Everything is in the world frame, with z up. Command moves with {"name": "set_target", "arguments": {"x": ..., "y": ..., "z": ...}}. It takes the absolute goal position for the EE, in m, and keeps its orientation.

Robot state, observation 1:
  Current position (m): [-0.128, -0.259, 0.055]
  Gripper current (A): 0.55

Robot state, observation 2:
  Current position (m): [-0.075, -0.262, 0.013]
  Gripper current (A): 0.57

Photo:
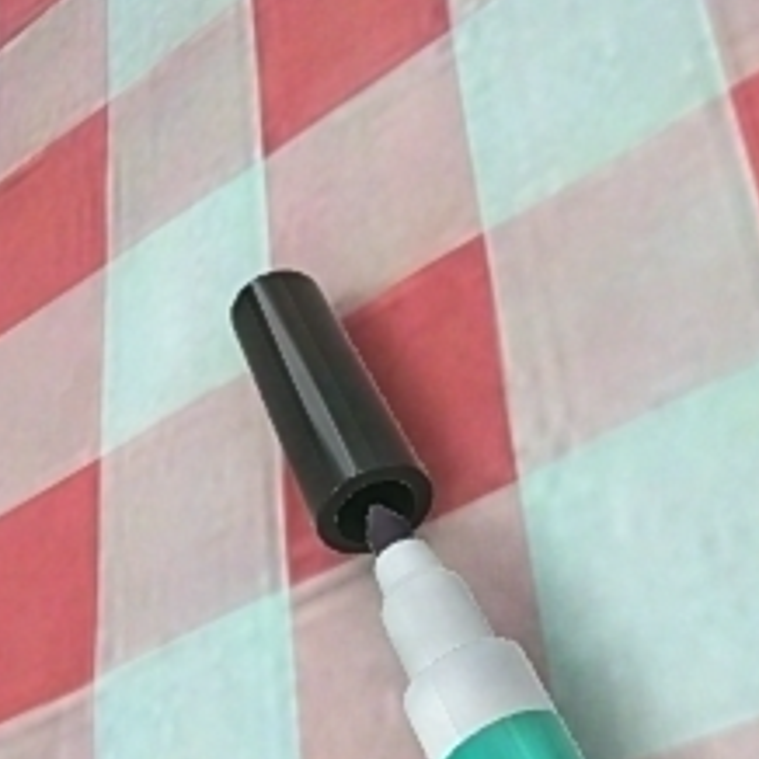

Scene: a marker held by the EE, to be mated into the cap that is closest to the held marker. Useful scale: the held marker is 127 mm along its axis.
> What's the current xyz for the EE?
[-0.075, -0.262, 0.013]
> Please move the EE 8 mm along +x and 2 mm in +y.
{"name": "set_target", "arguments": {"x": -0.067, "y": -0.260, "z": 0.013}}
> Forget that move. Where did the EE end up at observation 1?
[-0.128, -0.259, 0.055]
